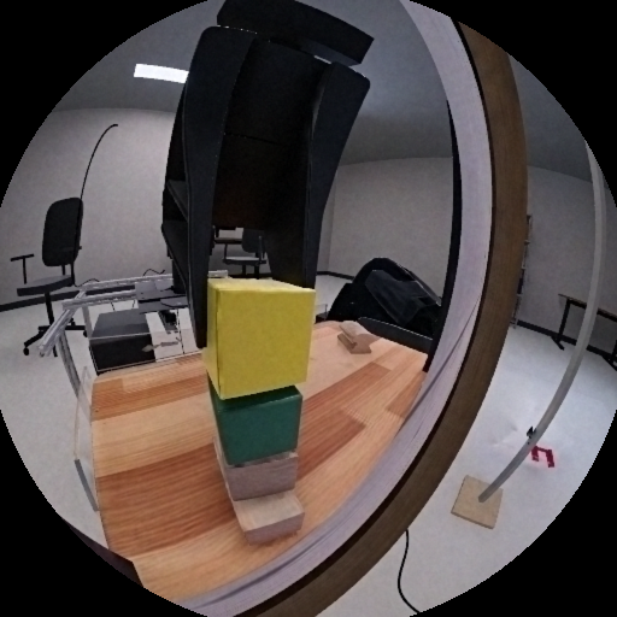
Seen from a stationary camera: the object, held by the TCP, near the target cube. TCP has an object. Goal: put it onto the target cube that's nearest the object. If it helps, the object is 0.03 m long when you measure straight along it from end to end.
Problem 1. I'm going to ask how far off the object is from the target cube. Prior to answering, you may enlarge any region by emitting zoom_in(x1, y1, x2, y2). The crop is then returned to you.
zoom_in(180, 270, 400, 490)
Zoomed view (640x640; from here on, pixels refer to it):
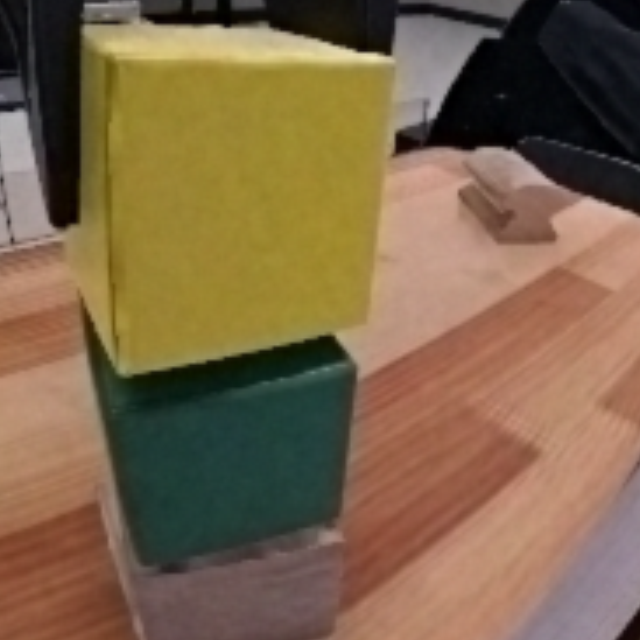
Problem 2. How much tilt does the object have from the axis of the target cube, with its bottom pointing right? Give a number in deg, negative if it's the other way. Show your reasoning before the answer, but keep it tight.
Bottom at (203, 292)
20 mm back along its center line: (207, 127)
If it were straight, that would be at (201, 131)
The difference has a component of 5.9 px right
At about 9.25 px/mm, that's 5.9 / 9.25 = 0.6 mm
Its top leans asin(0.6 / 20) = 2° that way, so its bottom points left
=> -2
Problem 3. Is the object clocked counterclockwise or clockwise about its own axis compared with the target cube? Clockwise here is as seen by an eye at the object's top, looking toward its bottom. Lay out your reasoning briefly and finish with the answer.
Across its bottom, its midline runs from (86, 309) to (307, 275)
Matched to the target cube, that would run from (83, 302) to (313, 280)
So it's rolled about 7° counterclockwise
=> counterclockwise
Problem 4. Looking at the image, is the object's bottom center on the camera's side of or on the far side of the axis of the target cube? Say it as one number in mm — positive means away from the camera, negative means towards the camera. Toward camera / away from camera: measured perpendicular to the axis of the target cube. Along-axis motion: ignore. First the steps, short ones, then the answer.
Bottom at (203, 292), target cube at (201, 315)
Gap along the axis ≈ 2.9 mm
Pushed straight on, it lands at (204, 312)
Its miss has a component of 2.4 px away from the camera
Scale that way ≈ 4.66 px/mm
Offset = 2.4 / 4.66 = 0.5 mm
=> +0.5
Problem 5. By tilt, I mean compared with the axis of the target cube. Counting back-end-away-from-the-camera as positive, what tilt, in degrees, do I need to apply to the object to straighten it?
-5 degrees
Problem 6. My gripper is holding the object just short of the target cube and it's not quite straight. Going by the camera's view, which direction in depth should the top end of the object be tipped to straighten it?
Toward the camera
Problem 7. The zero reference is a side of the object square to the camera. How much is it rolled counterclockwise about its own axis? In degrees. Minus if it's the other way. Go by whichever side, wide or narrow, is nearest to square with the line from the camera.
+21
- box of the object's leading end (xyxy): [64, 234, 372, 382]
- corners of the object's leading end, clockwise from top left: (64, 256), (258, 234), (372, 327), (119, 382)
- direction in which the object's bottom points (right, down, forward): [-0.10, 0.98, 0.19]
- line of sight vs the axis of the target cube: 56°
